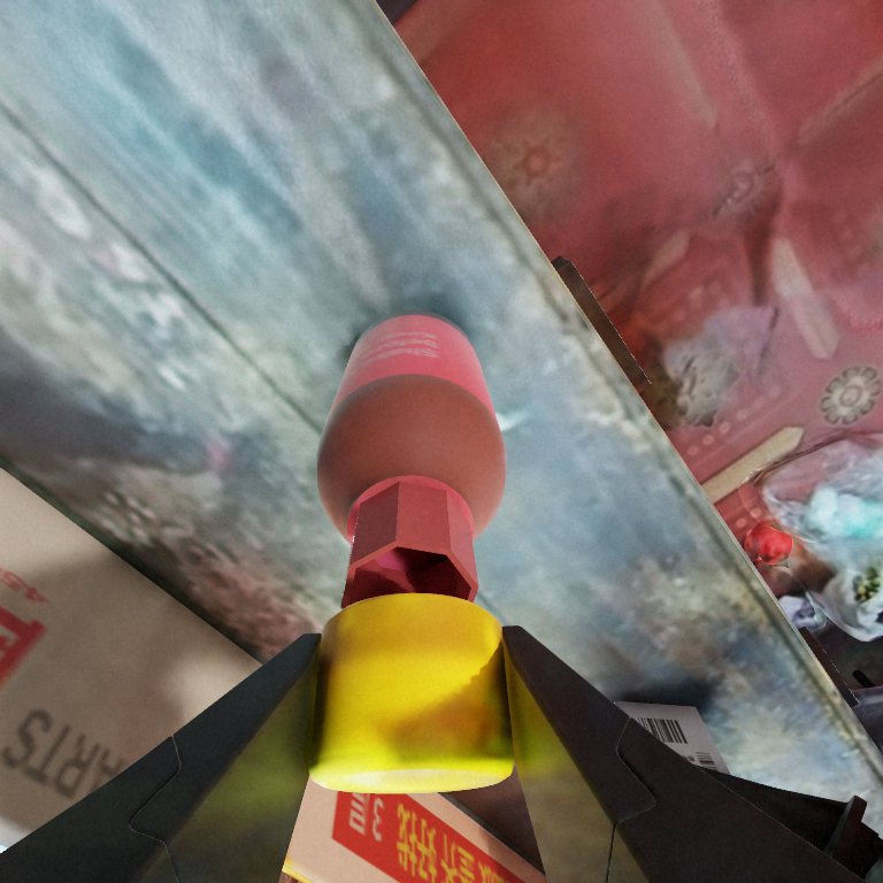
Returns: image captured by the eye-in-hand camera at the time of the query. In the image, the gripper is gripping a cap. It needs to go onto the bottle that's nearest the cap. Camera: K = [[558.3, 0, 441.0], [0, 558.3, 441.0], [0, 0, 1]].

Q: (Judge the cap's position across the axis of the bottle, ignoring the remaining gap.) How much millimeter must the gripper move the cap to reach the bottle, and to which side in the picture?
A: 1 mm to the left
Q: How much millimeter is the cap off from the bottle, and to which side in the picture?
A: 1 mm to the right
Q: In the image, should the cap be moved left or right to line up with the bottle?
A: Left
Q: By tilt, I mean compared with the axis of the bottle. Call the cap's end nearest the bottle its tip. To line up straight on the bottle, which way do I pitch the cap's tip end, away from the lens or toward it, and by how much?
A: Away from the lens, 26.3°
